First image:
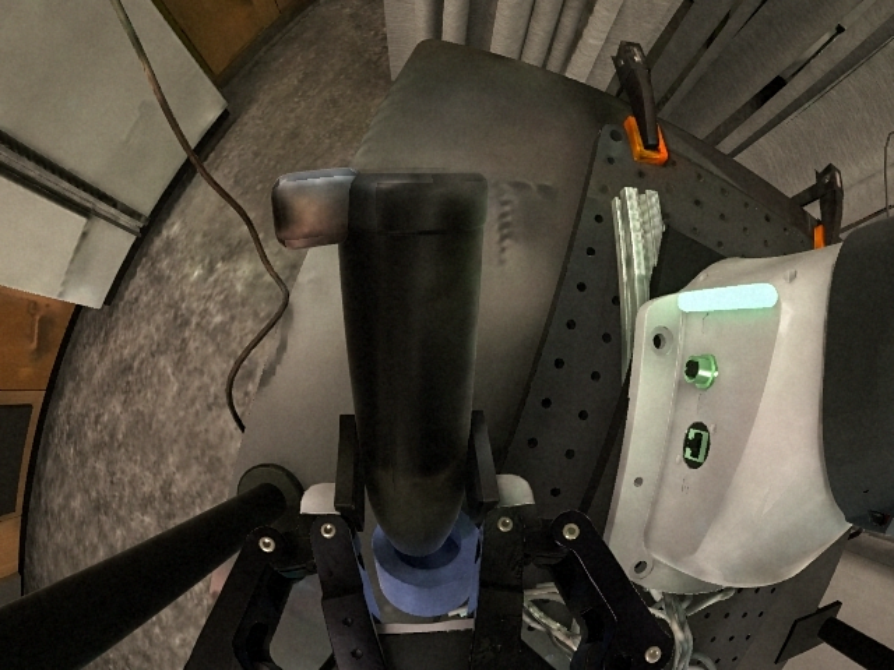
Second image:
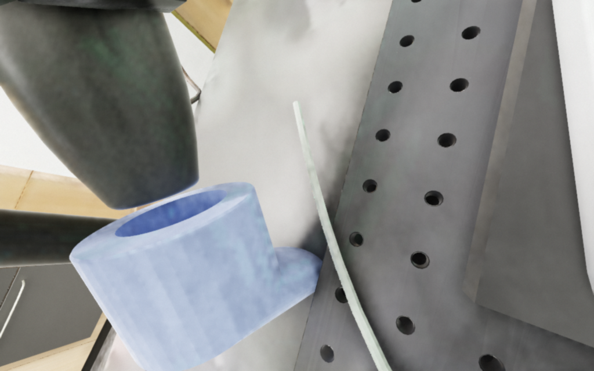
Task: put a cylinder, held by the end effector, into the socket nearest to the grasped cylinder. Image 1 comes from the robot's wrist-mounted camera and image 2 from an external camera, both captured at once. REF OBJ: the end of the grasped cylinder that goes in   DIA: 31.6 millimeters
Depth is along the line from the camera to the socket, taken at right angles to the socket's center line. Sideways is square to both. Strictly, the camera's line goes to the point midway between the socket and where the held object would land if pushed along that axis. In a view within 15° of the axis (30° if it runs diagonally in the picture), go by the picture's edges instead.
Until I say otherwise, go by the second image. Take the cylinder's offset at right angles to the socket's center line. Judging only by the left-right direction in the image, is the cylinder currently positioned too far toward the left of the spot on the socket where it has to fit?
Yes
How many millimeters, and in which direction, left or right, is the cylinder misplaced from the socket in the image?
2.7 mm, left
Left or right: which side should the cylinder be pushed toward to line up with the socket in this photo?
right
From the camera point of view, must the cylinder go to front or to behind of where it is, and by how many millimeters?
To front, 3.1 mm
